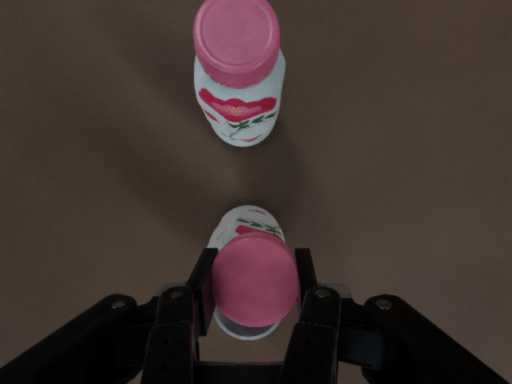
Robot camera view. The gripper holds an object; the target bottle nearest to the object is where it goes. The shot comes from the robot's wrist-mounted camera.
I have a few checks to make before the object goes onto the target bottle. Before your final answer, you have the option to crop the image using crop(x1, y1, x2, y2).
crop(170, 170, 380, 380)
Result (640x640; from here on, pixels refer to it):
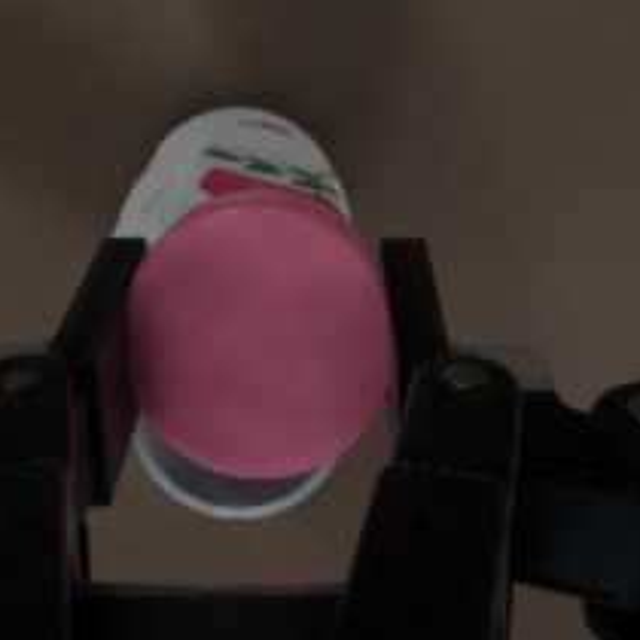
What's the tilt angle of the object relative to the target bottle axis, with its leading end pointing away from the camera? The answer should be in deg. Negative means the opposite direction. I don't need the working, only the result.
2
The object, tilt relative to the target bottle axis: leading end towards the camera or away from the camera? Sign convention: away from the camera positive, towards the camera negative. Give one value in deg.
2
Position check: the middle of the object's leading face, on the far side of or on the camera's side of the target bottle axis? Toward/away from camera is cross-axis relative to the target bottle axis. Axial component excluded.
camera's side
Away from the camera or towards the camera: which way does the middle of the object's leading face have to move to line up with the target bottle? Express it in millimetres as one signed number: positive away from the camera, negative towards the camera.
15
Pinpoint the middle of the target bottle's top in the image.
(240,411)
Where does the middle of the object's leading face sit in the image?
(262,320)
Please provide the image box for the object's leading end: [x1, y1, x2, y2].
[131, 189, 394, 452]
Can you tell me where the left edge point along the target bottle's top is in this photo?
(127,416)
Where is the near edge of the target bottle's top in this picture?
(235,299)
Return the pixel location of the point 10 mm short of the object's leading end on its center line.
(258,338)
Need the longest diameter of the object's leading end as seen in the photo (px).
267 px
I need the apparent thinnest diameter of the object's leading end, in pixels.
261 px
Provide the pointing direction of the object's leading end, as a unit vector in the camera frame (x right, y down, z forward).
[0.06, -0.01, 1.00]
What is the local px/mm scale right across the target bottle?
6.5
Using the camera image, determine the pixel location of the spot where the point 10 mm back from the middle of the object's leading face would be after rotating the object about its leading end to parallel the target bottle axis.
(264,340)
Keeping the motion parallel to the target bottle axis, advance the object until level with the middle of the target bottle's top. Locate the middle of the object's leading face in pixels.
(261,316)
